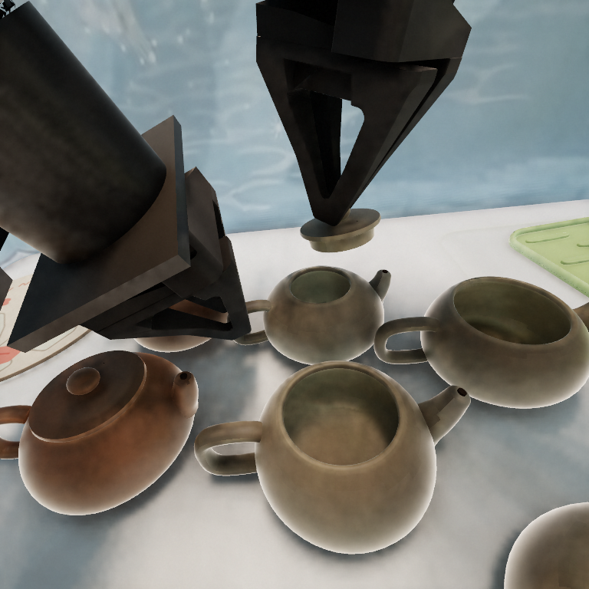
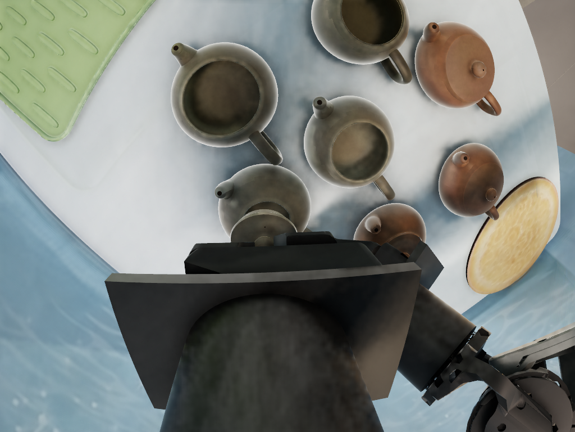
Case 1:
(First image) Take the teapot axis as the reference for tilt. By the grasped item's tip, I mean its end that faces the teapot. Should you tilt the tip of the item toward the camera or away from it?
away
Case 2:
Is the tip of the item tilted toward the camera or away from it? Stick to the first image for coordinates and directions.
toward
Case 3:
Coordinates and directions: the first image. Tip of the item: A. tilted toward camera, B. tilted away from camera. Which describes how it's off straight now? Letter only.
A
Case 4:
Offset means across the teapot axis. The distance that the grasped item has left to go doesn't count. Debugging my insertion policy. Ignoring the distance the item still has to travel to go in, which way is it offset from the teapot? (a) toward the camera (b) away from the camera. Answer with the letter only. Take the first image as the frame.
a
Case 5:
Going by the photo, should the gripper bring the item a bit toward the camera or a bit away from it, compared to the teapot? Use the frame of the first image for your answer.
A bit away from the camera, 6.3 mm.
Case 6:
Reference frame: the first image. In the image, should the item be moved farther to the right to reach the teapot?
No
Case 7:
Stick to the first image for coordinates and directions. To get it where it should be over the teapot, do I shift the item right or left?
left
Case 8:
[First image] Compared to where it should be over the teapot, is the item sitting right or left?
right
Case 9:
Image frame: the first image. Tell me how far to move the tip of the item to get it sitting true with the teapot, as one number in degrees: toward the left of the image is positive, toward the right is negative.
7°
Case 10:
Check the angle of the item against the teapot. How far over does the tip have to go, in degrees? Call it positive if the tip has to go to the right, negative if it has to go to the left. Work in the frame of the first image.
-7°
